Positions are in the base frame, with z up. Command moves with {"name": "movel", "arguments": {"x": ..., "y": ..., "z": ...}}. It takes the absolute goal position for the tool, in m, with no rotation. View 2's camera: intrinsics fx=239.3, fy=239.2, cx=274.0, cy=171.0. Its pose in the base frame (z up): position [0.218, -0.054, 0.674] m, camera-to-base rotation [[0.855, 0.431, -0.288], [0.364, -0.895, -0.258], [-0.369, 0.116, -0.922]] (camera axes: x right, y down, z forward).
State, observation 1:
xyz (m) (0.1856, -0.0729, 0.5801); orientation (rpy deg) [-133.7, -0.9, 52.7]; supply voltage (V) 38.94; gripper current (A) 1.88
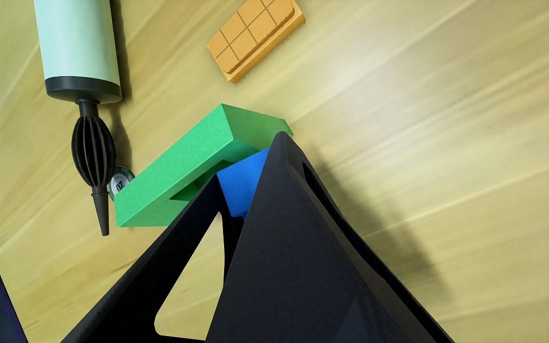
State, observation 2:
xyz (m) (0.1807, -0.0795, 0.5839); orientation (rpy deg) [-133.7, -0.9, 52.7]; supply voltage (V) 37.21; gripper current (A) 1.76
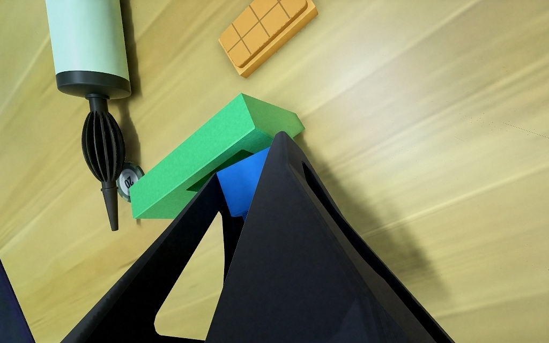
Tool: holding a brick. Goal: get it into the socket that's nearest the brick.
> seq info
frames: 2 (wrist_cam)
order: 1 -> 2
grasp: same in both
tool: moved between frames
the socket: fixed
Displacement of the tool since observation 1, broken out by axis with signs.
(-0.0049, -0.0066, 0.0038)
